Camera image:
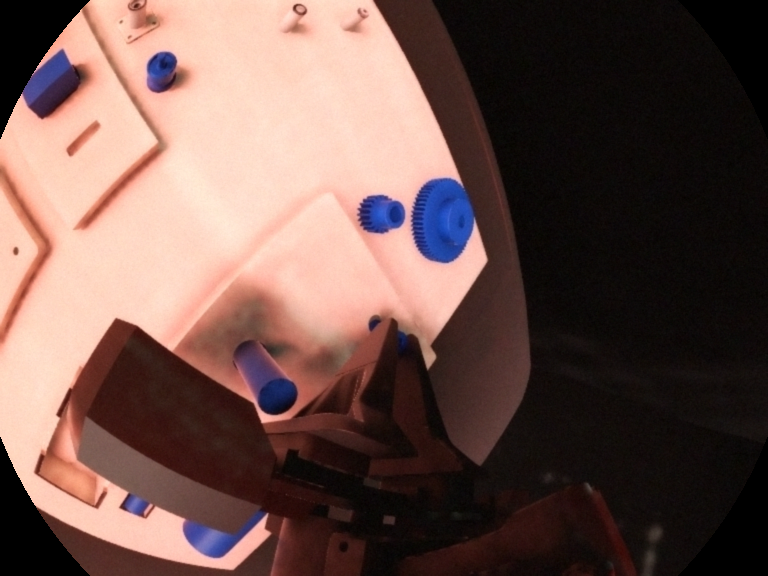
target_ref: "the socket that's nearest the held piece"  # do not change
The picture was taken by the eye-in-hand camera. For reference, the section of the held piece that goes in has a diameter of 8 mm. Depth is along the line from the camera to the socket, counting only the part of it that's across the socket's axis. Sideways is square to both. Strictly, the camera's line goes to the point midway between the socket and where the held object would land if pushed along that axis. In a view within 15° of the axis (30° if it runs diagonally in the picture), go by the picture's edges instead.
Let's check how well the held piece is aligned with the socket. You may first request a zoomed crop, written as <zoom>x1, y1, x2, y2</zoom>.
<zoom>330, 270, 430, 370</zoom>
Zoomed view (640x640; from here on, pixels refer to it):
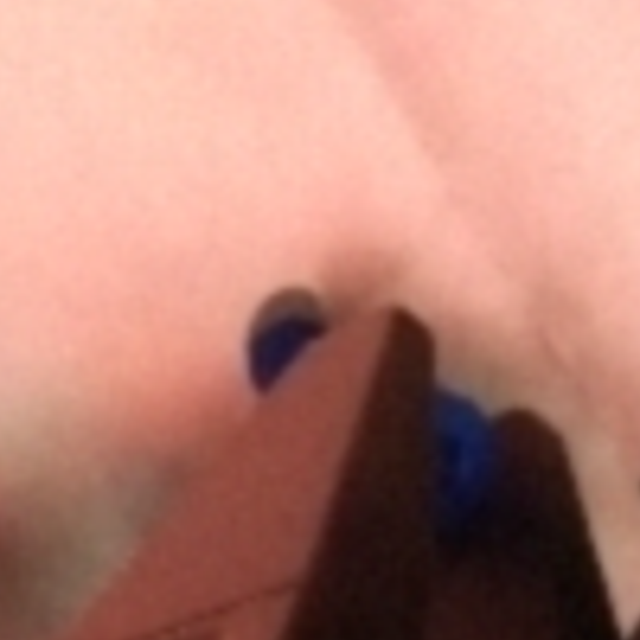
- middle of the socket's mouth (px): (286, 334)
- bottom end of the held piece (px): (288, 357)
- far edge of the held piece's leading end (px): (324, 376)
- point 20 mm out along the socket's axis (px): (439, 404)
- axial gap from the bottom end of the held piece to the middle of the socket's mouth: 1.8 mm
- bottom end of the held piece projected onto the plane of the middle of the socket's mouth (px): (276, 351)
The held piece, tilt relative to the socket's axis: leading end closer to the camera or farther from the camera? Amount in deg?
farther, 16°
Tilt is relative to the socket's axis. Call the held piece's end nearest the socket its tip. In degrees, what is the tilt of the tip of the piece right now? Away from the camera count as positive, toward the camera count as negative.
+16°
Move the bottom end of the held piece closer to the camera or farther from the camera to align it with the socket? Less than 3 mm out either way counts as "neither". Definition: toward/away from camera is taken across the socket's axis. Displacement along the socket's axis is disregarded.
neither
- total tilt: 18°
